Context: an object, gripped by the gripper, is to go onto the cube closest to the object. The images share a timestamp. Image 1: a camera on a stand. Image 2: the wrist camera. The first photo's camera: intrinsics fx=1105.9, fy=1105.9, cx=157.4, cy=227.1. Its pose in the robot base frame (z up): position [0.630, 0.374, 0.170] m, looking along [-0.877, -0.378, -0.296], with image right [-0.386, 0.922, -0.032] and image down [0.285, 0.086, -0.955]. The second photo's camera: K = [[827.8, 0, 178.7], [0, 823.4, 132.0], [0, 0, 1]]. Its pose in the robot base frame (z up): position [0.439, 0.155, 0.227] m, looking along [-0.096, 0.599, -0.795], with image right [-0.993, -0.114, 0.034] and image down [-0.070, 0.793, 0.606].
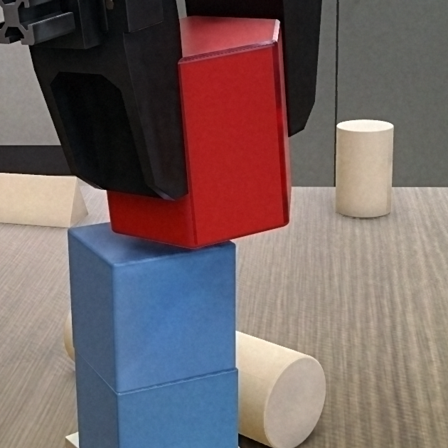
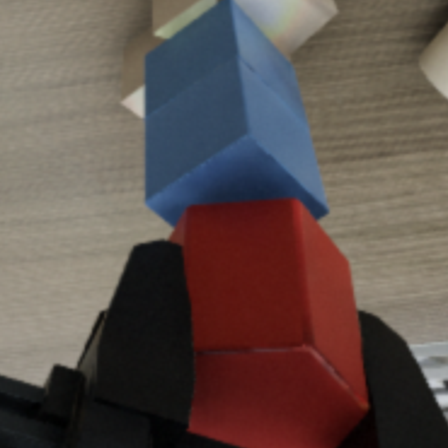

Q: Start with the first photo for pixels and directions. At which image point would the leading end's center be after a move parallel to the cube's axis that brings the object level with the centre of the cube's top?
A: (204, 234)
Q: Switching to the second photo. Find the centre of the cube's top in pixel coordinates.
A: (238, 209)
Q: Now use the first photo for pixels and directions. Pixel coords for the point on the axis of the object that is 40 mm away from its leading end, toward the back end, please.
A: (187, 37)
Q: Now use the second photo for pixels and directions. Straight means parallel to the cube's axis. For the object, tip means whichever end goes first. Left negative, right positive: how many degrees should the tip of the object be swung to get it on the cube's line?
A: -5°
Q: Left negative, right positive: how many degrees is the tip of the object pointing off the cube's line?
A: 5°
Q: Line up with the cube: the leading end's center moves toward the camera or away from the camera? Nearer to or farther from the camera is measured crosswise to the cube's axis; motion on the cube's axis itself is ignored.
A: Toward
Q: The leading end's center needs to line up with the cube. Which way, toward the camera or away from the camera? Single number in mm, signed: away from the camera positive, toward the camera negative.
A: -12.7
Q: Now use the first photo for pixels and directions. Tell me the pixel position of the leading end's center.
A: (204, 210)
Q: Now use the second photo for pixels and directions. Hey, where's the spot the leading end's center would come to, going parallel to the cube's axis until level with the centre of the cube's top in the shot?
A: (246, 249)
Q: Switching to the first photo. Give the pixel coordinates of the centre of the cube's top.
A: (149, 234)
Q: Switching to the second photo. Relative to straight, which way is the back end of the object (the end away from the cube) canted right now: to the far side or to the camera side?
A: Camera side
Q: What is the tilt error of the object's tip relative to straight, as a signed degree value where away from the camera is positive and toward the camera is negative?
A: +3°
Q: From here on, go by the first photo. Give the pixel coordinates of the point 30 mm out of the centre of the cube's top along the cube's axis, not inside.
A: (144, 106)
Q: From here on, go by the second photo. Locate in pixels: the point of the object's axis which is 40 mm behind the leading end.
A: (251, 418)
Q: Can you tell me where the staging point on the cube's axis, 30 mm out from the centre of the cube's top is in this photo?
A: (252, 315)
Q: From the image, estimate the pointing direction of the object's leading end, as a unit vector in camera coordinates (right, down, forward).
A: [0.06, -0.57, 0.82]
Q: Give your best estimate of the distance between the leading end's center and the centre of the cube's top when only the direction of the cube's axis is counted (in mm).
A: 5.6 mm
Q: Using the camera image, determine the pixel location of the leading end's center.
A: (249, 267)
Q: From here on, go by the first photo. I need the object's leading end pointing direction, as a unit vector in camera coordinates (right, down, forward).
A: [0.10, 0.93, 0.37]
